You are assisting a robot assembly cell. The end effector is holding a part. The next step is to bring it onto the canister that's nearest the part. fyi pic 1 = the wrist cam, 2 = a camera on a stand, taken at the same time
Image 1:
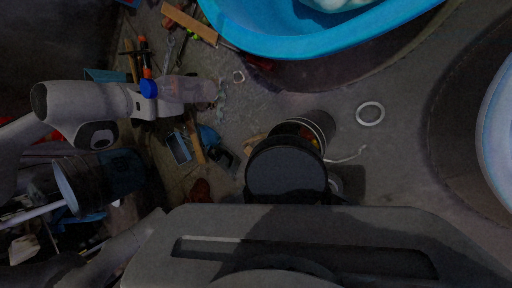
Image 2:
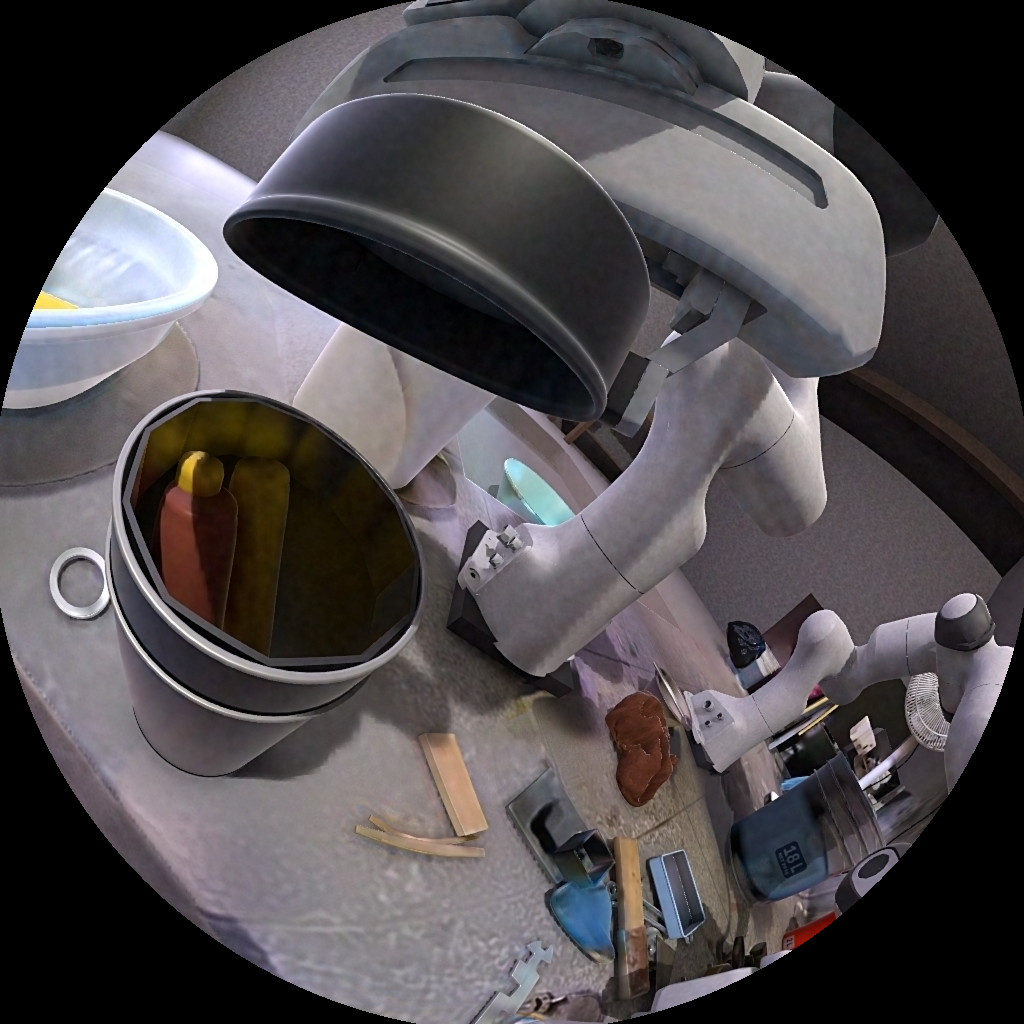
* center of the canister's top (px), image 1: (290,149)
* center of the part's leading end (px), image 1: (284,168)
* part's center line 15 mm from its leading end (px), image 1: (284,176)
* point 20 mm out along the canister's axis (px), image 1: (285,154)
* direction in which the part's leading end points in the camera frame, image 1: [0.16, -0.40, 0.90]
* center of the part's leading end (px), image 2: (406,330)
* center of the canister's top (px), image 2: (290,501)
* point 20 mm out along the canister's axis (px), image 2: (334,433)
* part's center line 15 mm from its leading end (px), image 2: (443,270)
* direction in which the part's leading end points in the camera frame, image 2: [-0.46, 0.87, 0.15]
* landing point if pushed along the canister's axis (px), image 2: (300,473)
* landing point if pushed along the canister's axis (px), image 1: (295,156)
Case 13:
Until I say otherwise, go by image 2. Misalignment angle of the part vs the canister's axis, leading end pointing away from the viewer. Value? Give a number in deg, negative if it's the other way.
-18
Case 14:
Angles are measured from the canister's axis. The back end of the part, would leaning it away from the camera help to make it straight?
No
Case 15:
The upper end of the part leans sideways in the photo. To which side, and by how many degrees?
Left, 12°
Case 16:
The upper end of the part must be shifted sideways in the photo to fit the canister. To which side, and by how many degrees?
Right, 12°
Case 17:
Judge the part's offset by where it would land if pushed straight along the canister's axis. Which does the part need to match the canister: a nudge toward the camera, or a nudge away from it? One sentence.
It needs a nudge toward the camera.
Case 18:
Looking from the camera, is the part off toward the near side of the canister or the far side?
Far side
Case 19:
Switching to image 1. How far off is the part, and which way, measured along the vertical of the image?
8 mm toward the bottom
